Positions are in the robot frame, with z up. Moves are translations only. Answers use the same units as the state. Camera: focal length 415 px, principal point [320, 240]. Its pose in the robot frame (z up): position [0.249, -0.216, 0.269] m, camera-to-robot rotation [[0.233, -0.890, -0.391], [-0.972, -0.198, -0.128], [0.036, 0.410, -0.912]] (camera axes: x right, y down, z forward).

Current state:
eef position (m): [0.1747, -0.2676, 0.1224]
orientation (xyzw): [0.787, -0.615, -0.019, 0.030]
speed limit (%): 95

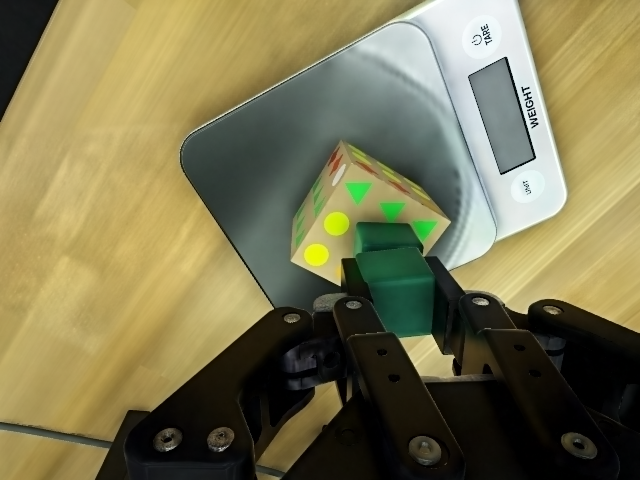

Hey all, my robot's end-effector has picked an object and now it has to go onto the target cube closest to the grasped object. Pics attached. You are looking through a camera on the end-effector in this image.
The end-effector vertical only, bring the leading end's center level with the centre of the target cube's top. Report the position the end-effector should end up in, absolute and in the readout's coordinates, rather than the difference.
[0.1747, -0.2676, 0.1195]
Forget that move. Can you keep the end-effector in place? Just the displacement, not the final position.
[0.0000, 0.0000, 0.0000]
